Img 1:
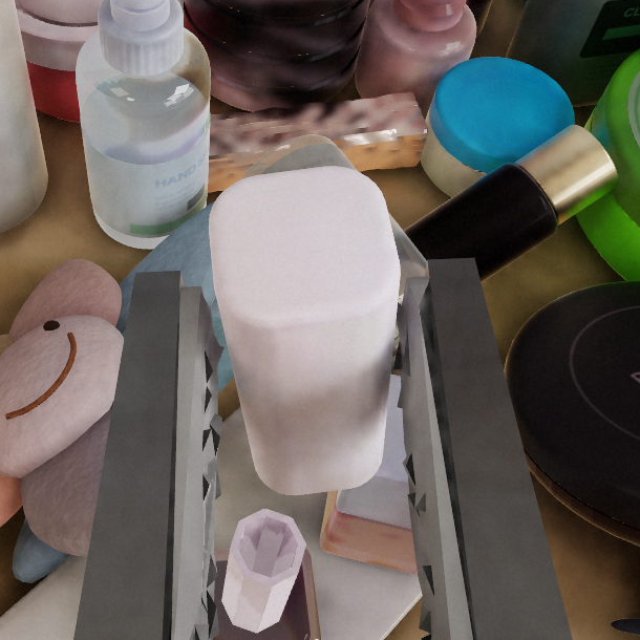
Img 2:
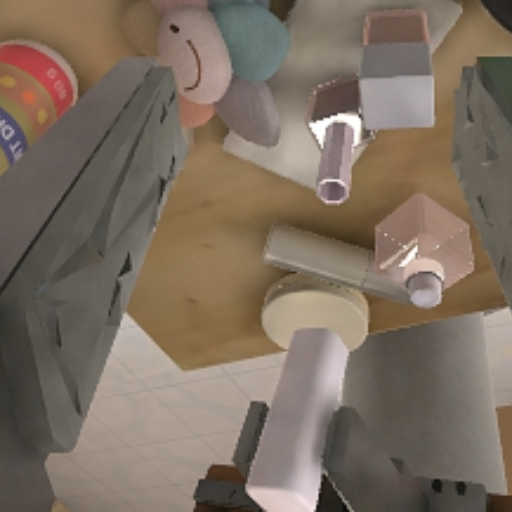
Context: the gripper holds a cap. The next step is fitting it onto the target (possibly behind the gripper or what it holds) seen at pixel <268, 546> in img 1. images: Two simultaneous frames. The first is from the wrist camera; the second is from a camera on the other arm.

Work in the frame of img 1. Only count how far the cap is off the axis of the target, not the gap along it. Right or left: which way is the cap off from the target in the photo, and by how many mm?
Right, 2 mm
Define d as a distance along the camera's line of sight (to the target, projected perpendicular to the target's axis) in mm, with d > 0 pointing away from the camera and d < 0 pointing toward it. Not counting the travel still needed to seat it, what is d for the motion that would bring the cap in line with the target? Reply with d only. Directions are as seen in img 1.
4
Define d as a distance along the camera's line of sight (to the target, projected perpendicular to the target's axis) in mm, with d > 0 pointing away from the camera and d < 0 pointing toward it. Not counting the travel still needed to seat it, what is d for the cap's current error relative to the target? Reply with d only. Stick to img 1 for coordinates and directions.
-4
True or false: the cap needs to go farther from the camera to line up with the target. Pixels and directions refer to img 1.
True
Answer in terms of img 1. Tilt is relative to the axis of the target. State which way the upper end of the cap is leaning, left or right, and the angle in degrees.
Left, 8 degrees
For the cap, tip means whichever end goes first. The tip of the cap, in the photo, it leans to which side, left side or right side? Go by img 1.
right
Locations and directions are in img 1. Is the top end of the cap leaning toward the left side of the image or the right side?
Left side
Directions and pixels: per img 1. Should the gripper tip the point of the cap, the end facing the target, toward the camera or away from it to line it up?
Toward the camera
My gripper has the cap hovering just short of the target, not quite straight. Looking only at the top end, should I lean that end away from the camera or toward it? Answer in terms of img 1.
Away from the camera.
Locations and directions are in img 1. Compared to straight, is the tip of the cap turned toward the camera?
No
